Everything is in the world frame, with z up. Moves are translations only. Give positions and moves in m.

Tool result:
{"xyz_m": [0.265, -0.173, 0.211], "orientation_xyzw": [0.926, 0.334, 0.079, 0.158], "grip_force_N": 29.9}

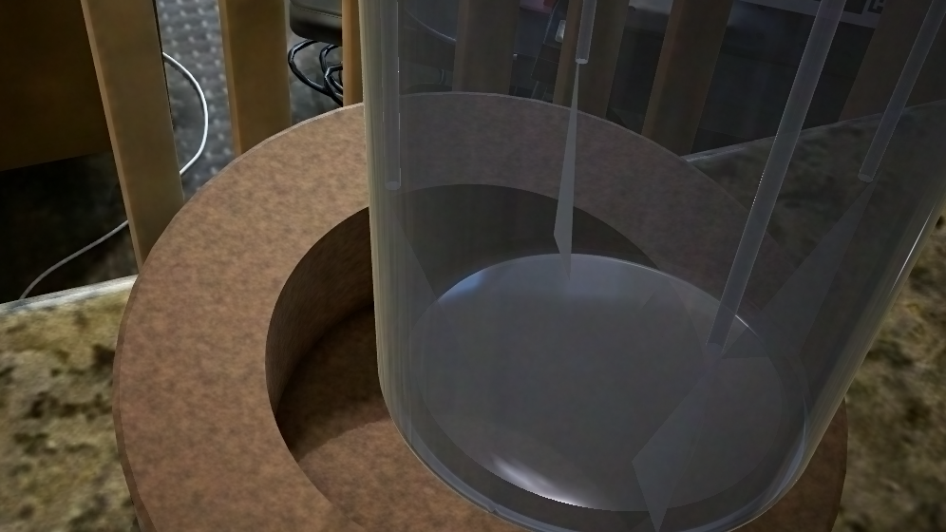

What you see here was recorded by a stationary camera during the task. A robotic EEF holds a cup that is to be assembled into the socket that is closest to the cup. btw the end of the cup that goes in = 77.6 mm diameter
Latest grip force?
29.9 N
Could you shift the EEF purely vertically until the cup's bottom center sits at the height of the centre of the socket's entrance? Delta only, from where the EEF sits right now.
[0.000, 0.000, -0.016]
